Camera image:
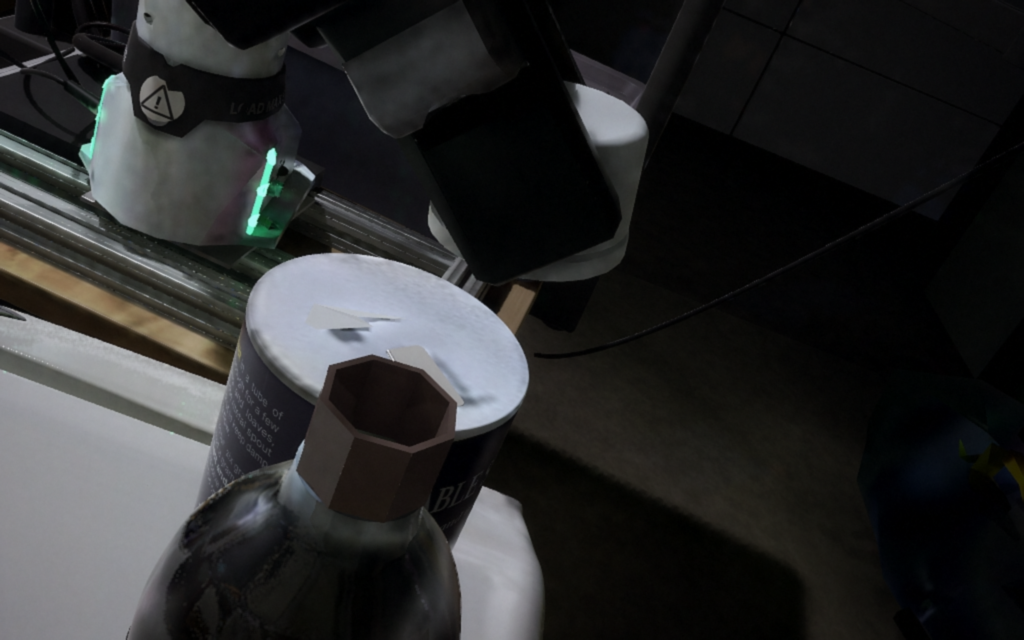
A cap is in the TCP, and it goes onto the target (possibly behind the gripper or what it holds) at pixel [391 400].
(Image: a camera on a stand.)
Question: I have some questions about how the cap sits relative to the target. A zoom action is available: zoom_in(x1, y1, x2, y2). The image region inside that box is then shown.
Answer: zoom_in(180, 60, 760, 640)
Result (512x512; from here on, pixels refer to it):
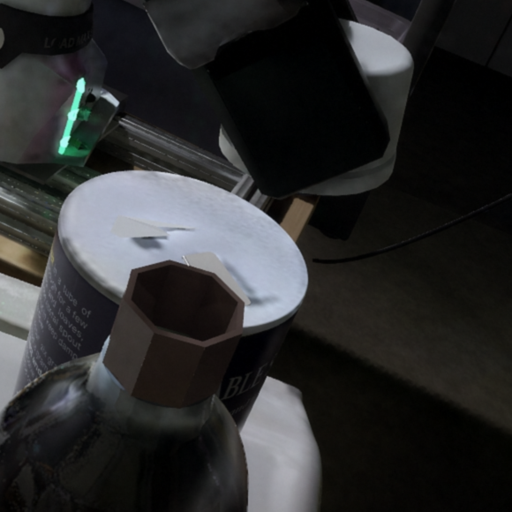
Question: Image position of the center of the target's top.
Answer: [186, 300]
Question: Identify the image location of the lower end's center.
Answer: [306, 152]
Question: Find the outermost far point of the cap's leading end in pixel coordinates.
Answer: [316, 119]
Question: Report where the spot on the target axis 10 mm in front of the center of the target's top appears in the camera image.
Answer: [201, 261]
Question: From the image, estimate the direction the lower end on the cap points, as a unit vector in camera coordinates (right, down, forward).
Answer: [-0.15, 0.84, 0.51]
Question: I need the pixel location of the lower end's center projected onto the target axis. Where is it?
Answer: [251, 132]
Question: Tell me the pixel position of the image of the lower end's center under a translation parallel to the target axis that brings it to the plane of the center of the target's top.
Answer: [235, 317]
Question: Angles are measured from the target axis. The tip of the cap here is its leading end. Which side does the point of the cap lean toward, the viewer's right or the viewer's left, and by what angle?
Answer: The viewer's right, 12°
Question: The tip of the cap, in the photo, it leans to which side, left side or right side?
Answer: right
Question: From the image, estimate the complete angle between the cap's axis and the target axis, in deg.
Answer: 12
